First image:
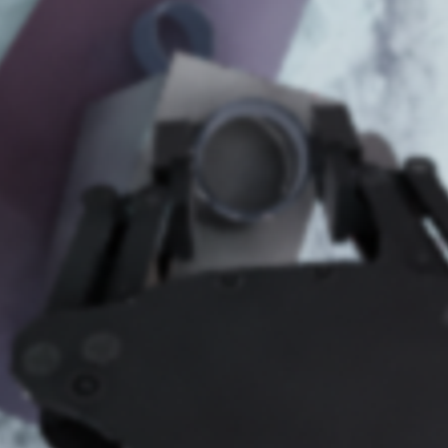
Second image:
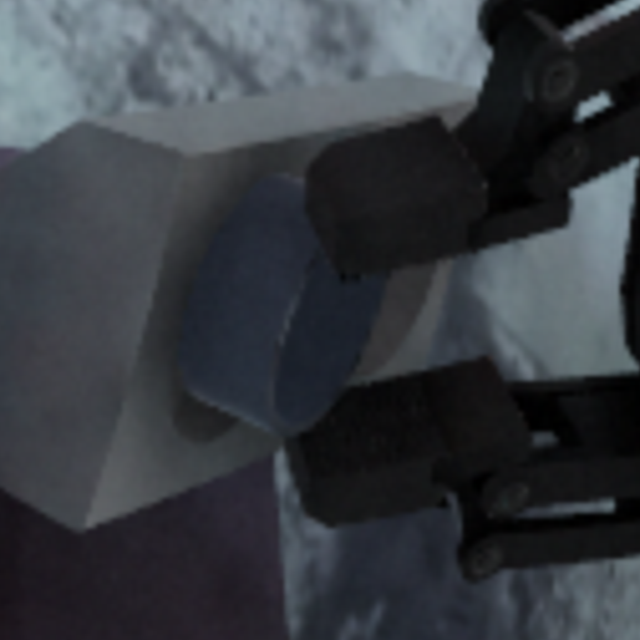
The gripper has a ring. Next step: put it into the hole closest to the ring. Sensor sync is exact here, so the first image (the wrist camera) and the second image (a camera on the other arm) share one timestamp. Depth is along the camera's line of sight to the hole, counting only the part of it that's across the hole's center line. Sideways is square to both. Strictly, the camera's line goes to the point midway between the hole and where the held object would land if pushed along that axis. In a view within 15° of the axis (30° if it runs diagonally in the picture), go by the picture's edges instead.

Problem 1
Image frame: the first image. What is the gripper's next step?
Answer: Move the ring 6.0 mm left. Then slide it straight in.
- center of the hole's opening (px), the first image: [227, 167]
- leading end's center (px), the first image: [250, 164]
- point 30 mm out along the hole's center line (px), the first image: [230, 152]
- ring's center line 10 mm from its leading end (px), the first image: [251, 159]
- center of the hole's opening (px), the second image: [243, 324]
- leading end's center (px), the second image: [246, 287]
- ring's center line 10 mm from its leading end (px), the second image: [306, 311]
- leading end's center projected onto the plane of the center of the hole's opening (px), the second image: [244, 287]
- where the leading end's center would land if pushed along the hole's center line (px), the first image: [250, 164]
